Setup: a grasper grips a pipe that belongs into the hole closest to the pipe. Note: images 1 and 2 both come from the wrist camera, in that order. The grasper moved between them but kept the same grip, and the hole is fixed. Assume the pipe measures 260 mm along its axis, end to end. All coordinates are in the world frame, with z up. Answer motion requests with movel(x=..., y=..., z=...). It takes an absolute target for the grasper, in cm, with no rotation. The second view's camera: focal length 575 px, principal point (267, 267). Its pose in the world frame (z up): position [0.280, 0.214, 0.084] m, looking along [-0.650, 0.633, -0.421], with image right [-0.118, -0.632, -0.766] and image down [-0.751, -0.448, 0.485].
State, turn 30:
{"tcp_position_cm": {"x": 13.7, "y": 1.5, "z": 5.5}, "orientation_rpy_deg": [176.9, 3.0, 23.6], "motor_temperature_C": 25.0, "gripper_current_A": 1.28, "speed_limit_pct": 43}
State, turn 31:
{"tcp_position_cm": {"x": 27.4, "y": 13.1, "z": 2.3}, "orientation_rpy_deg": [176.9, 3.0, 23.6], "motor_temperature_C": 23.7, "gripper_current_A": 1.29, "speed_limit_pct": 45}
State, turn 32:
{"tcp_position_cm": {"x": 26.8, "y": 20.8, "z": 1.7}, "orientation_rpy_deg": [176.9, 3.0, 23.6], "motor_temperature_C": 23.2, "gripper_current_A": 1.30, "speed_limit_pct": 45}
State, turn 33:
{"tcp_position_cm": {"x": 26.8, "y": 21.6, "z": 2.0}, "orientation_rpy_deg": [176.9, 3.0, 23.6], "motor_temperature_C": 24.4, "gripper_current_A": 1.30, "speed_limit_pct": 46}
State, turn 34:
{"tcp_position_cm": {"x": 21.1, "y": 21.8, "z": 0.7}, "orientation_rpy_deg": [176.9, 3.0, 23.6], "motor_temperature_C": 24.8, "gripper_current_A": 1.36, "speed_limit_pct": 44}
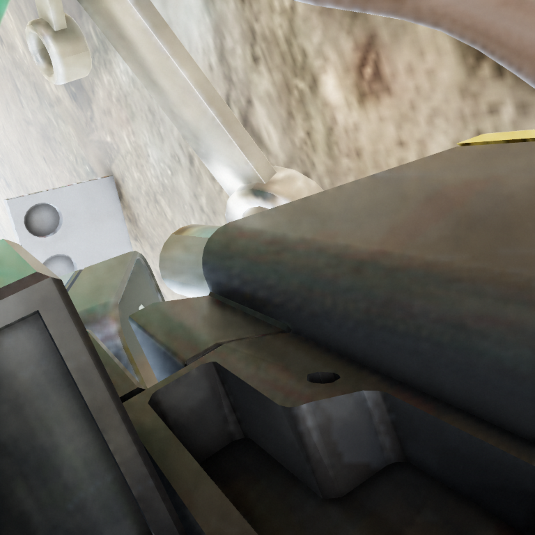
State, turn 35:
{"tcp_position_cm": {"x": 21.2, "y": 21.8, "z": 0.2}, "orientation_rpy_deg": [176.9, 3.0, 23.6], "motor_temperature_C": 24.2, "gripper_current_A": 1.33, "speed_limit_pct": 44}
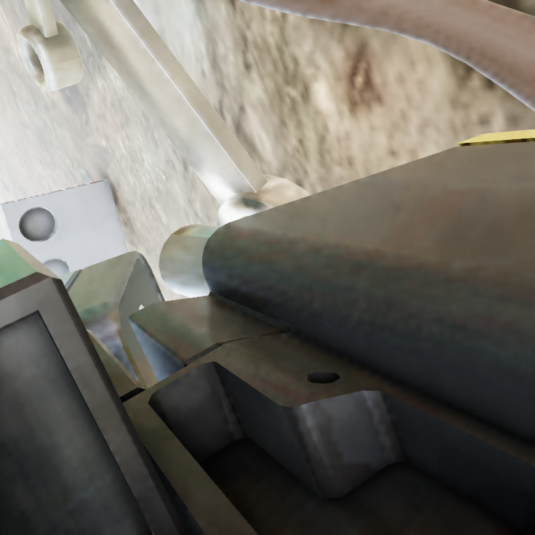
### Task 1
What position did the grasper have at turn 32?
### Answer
{"x": 26.8, "y": 20.8, "z": 1.7}
